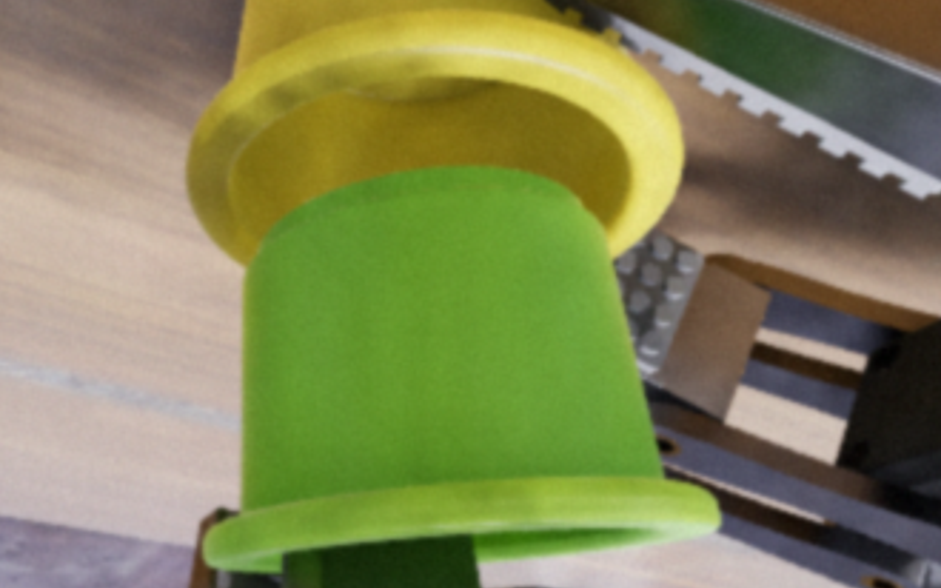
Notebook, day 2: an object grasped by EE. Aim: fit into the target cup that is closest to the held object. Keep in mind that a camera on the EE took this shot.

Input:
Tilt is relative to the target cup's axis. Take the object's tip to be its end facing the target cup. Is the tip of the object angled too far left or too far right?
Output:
Too far left
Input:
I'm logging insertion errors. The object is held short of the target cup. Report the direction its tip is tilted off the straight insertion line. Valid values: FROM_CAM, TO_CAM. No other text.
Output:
TO_CAM
